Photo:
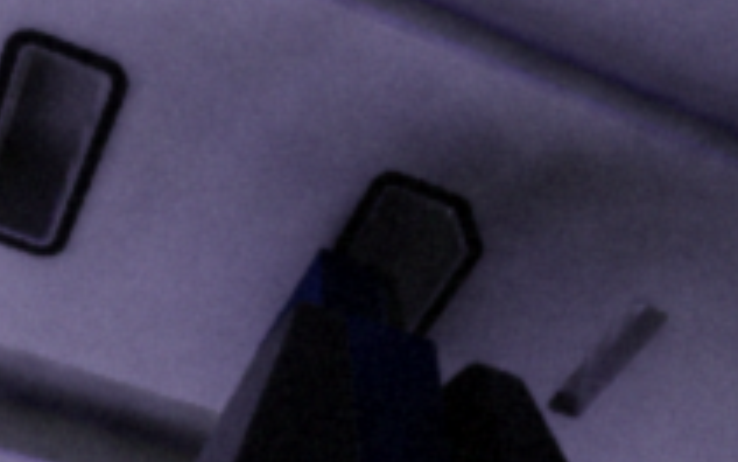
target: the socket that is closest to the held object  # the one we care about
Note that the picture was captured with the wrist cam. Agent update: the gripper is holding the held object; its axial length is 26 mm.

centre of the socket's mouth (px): (390, 277)
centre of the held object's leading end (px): (321, 314)
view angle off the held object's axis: 46°
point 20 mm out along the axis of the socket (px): (420, 421)
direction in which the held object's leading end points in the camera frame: [0.06, -0.66, 0.75]
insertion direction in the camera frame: [0.02, -0.57, 0.82]
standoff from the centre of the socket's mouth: 1.3 mm
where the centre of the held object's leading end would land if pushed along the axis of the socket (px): (320, 306)
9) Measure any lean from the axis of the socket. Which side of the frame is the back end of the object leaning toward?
Left
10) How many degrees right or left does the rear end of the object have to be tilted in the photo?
3° right.
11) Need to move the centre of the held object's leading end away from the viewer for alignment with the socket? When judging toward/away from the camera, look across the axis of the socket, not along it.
no
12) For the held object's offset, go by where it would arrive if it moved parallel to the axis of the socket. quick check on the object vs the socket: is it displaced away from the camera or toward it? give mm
away from the camera, 2.5 mm
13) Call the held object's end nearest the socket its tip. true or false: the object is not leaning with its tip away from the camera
true
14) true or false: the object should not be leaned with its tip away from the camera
false
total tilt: 7°
